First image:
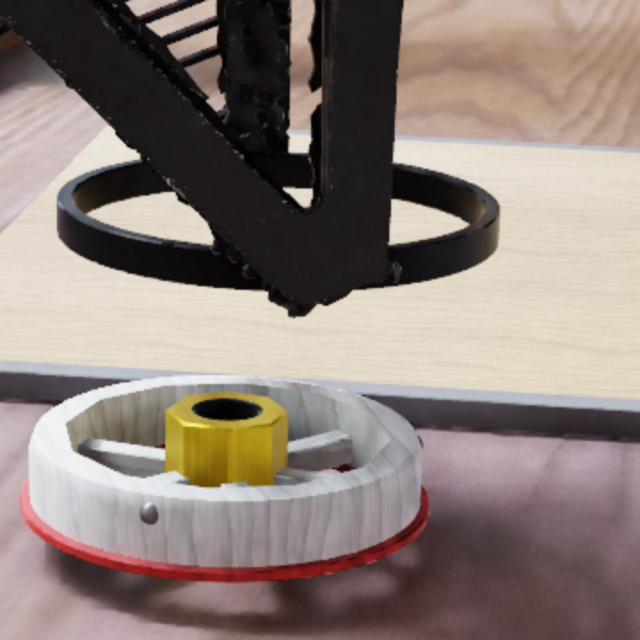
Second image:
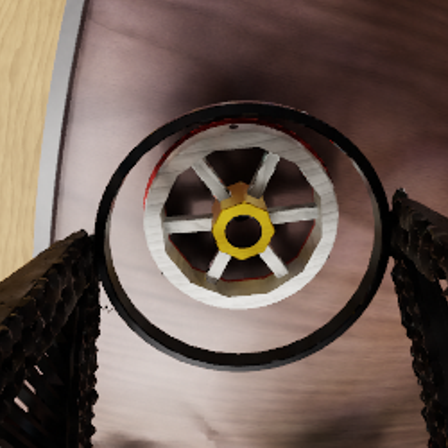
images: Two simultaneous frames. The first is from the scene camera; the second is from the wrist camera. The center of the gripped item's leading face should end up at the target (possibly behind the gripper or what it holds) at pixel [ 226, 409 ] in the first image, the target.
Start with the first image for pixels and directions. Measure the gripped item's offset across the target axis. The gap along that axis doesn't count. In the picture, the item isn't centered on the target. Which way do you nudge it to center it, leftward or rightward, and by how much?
Leftward, 8 mm
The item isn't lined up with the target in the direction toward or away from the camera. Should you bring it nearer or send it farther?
Nearer
